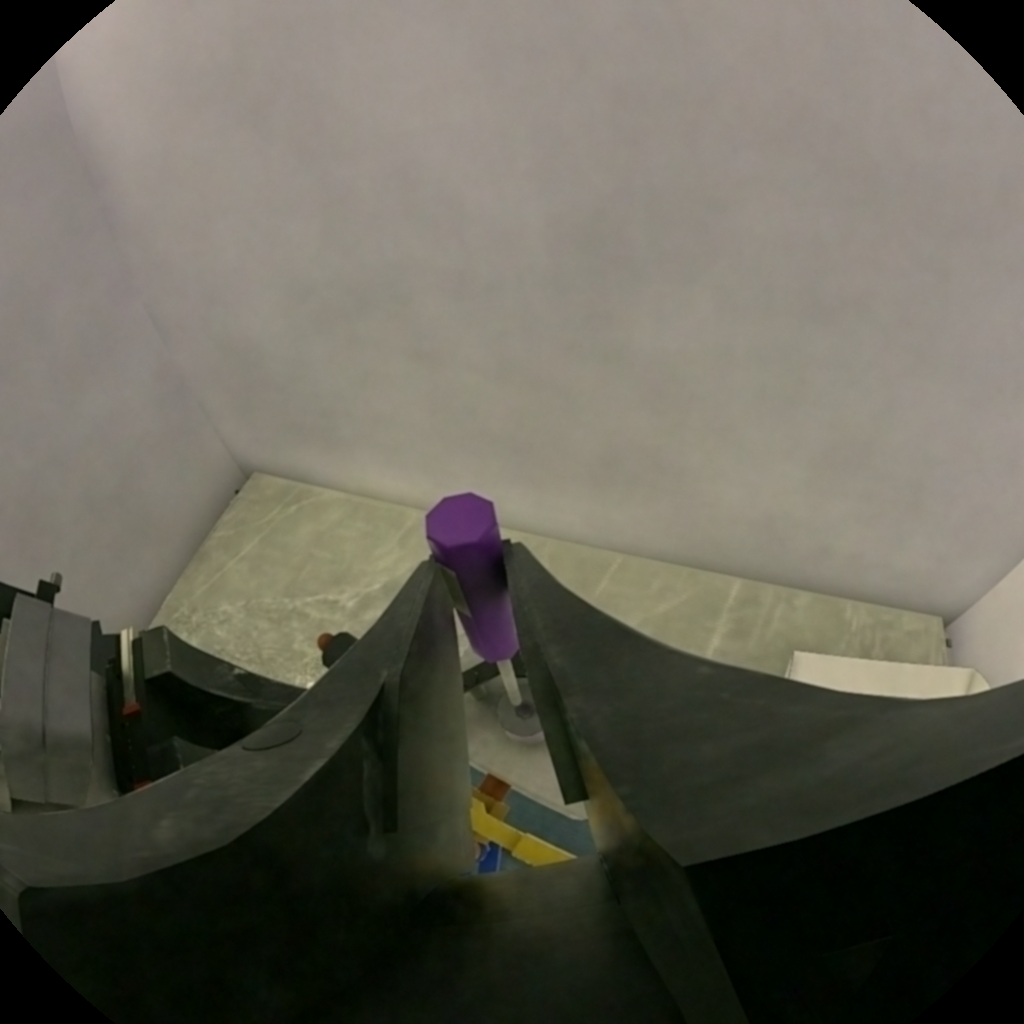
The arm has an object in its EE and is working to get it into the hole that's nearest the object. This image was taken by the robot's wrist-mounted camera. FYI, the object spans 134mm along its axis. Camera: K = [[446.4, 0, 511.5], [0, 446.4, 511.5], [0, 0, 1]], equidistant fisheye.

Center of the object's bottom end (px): (516, 703)

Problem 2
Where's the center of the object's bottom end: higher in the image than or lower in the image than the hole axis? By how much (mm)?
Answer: 1.5 mm higher

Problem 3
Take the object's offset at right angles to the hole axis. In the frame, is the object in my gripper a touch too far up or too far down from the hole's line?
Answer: up

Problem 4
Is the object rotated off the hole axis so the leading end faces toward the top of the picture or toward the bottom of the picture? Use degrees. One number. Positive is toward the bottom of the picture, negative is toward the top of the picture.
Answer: 3

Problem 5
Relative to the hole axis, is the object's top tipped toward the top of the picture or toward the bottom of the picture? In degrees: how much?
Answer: 3 degrees up

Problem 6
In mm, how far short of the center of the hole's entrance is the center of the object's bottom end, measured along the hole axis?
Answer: Unclear from nearly end-on: probably 0 to 22 mm. A look from the side would settle it.
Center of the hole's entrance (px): (524, 709)
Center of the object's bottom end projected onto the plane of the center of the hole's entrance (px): (518, 707)
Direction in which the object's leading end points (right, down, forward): [0.11, 0.67, 0.73]
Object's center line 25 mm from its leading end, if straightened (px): (511, 688)
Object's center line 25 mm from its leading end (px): (511, 685)

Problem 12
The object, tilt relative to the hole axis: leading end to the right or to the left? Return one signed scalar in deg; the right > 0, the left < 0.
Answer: 1
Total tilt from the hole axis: 3 degrees
